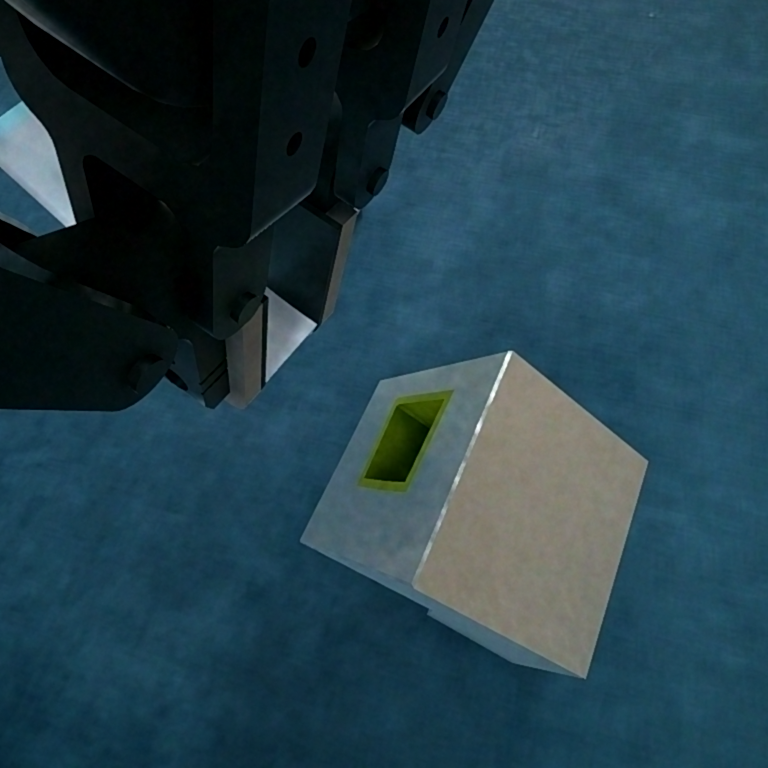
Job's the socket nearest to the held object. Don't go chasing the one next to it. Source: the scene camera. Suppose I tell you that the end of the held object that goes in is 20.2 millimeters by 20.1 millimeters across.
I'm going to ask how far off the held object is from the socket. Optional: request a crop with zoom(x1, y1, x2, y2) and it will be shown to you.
zoom(170, 250, 500, 580)
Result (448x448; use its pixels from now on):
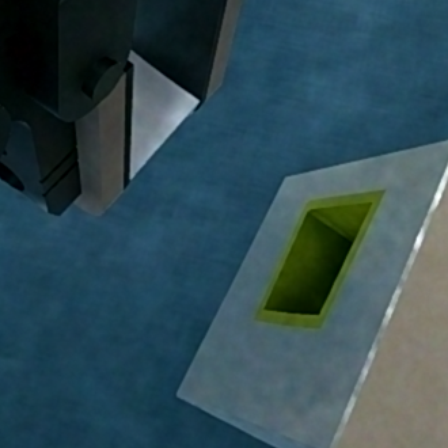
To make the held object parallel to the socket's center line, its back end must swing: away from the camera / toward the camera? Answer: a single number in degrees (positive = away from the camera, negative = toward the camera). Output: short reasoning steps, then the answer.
Leading end at (155, 155)
10 mm back along its center line: (112, 115)
If it were straight, that would be at (106, 123)
The difference has a component of 0.8 px away from the camera
At about 0.8 px/mm, that's 0.8 / 0.8 = 1.0 mm
Its back end leans asin(1.0 / 10) = 6° that way, so its leading end points toward the camera
Answer: -6
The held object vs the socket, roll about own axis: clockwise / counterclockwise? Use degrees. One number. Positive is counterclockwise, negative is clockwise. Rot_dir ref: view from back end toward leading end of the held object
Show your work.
Across its leading end, its midline runs from (117, 197) to (192, 114)
Matched to the socket, that would run from (119, 196) to (190, 116)
So it's rolled about 10° clockwise
Answer: -10
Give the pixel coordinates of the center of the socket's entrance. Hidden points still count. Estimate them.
(313, 258)
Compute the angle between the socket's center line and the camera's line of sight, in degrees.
64°
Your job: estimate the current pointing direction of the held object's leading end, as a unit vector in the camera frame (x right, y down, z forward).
[0.69, 0.67, 0.26]
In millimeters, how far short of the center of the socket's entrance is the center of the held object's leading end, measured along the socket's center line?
36.5 mm
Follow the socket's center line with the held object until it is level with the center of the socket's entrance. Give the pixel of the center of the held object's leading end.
(312, 258)
